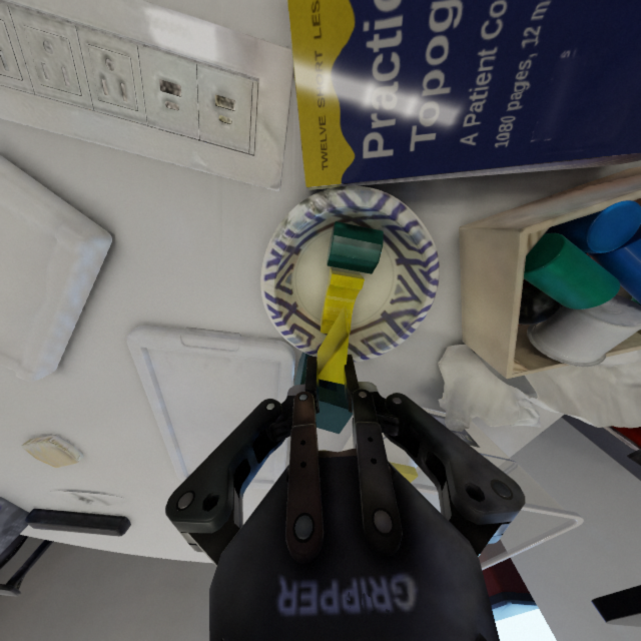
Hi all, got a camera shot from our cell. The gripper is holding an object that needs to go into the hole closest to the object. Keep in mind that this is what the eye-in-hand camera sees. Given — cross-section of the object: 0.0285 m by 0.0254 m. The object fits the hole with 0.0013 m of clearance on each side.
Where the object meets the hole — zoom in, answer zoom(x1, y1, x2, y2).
zoom(260, 260, 420, 420)
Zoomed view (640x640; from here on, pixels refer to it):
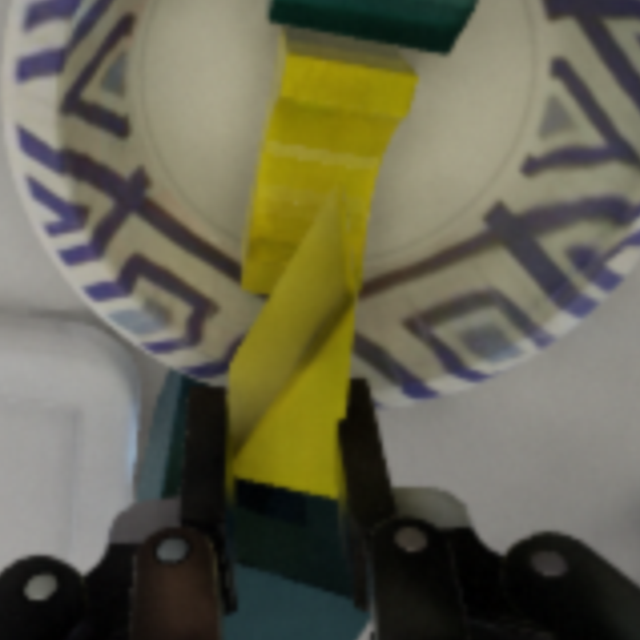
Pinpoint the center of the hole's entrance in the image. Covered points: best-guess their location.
[250, 461]
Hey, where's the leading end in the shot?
[279, 429]
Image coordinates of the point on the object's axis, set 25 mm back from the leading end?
[327, 364]
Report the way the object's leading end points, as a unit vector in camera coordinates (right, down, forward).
[-0.35, 0.68, 0.65]
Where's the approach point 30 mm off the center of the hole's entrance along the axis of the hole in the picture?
[299, 366]
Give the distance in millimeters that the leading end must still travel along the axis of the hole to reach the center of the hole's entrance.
18.3 mm
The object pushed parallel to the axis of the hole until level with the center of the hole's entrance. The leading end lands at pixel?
[249, 487]
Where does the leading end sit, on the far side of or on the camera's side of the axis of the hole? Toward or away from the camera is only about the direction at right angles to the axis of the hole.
camera's side
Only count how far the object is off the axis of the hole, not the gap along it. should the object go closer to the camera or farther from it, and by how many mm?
farther from the camera, 8.2 mm
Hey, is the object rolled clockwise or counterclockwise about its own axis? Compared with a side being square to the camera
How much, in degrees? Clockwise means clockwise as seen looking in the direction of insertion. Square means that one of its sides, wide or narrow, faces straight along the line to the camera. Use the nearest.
31 deg counterclockwise
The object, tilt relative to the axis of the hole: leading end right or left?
left
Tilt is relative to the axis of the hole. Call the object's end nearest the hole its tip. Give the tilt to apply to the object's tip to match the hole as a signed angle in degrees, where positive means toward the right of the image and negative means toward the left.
+5°
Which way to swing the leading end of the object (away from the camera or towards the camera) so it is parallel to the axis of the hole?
towards
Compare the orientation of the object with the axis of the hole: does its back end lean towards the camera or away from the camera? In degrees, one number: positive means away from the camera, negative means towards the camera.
-15
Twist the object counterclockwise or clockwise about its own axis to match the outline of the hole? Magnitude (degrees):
7 deg clockwise
